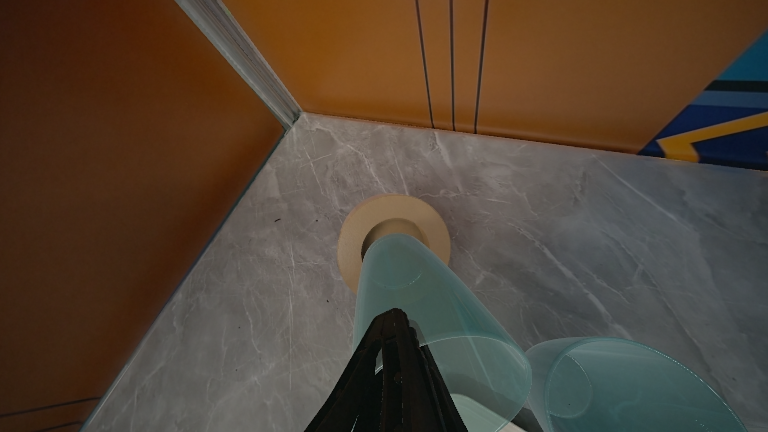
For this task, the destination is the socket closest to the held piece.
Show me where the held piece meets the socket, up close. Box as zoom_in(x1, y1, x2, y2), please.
zoom_in(300, 180, 490, 370)
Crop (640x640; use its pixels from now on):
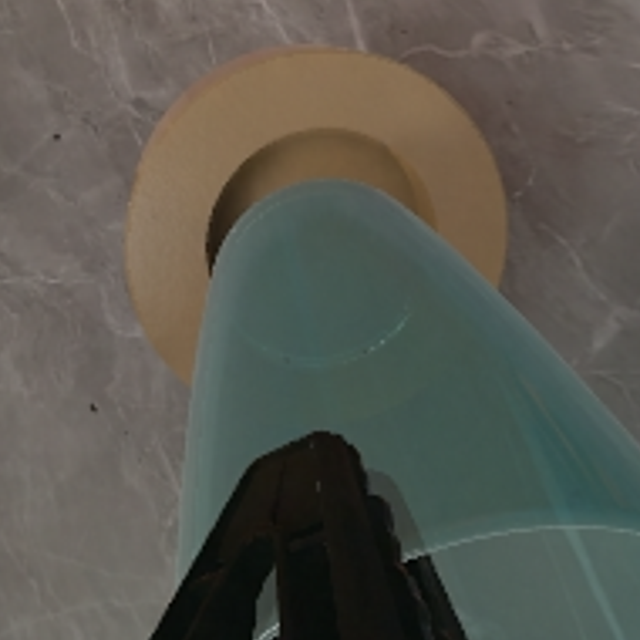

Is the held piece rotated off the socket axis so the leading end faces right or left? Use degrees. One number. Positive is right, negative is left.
1

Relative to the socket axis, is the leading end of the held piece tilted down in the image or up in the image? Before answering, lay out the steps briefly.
Leading end at (320, 273)
50 mm back along its center line: (365, 404)
If it were straight, that would be at (370, 356)
The difference has a component of 50.4 px down in the image
At about 4.68 px/mm, that's 50.4 / 4.68 = 10.8 mm
Its back end leans asin(10.8 / 50) = 12° that way, so its leading end points up in the image
Final answer: up

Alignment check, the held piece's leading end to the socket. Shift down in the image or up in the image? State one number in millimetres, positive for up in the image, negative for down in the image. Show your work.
Leading end at (320, 273), socket at (324, 244)
Gap along the axis ≈ 8.1 mm
Pushed straight in, it lands at (314, 263)
Its miss has a component of 18.6 px down in the image
Scale that way ≈ 3.52 px/mm
Offset = 18.6 / 3.52 = 5.3 mm
Final answer: 5.3
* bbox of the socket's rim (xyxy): [206, 128, 437, 356]
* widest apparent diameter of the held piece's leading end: 213 px
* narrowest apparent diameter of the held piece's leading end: 181 px
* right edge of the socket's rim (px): (437, 239)
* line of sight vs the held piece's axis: 33 deg
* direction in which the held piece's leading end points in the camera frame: [-0.14, -0.35, 0.93]
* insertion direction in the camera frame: [-0.15, -0.14, 0.98]
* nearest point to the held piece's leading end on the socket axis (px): (330, 253)
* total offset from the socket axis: 6.0 mm
